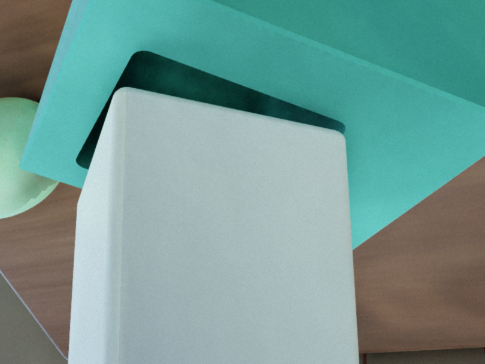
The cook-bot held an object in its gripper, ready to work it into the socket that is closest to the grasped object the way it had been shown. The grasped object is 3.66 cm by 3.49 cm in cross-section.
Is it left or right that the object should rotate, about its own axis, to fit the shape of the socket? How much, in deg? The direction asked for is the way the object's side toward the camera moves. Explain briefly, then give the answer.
Across its leading end, its midline runs from (94, 148) to (302, 188)
Matched to the socket, that would run from (97, 141) to (296, 194)
So it's rolled about 7° left
=> right, 7°

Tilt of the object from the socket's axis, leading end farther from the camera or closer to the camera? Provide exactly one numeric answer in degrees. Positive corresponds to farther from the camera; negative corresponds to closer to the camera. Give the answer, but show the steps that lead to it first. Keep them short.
If it were straight, the object would be seen about 55° from end-on
It's seen about 55° from end-on
Its back end leans 55 - 55 = 0°
=> 0

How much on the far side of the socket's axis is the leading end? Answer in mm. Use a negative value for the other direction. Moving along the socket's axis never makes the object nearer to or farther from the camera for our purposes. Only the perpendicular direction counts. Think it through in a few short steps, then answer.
Leading end at (201, 169), socket at (201, 146)
Gap along the axis ≈ 6.1 mm
Pushed straight in, it lands at (203, 139)
Its miss has a component of 7.0 px closer to the camera
Scale that way ≈ 3.44 px/mm
Offset = 7.0 / 3.44 = 2.0 mm
=> -2.0

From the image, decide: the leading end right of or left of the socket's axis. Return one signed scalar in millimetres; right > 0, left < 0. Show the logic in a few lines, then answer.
Leading end at (201, 169), socket at (201, 146)
Gap along the axis ≈ 6.1 mm
Pushed straight in, it lands at (203, 139)
Its miss has a component of 2.2 px right
Scale that way ≈ 5.72 px/mm
Offset = 2.2 / 5.72 = 0.4 mm
=> 0.4

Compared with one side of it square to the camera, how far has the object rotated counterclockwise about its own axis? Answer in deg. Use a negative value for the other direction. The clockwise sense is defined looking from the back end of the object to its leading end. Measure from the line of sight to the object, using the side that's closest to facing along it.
-17

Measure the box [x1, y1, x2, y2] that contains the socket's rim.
[72, 46, 351, 222]

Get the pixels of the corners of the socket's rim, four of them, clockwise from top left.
(136, 46), (351, 125), (249, 222), (72, 164)

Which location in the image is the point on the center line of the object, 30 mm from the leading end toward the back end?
(200, 349)

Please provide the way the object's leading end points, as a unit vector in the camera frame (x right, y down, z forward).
[0.05, -0.73, 0.68]

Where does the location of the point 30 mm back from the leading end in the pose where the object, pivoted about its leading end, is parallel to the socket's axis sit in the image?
(182, 348)
